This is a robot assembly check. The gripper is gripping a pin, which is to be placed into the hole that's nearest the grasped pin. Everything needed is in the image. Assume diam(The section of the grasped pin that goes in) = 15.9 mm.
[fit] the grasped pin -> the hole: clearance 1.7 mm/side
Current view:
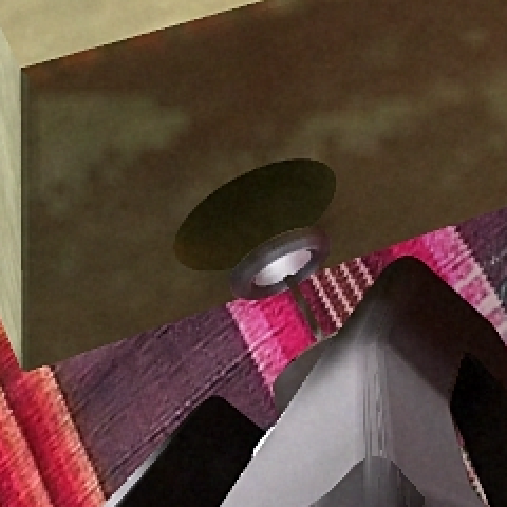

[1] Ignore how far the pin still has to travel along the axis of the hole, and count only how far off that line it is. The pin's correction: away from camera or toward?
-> Toward the camera.
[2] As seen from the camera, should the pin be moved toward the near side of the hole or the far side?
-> near
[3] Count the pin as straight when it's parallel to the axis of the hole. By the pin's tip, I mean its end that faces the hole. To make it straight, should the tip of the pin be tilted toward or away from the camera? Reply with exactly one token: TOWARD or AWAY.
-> AWAY
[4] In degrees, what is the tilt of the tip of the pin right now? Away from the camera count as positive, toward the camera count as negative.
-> -6.6°
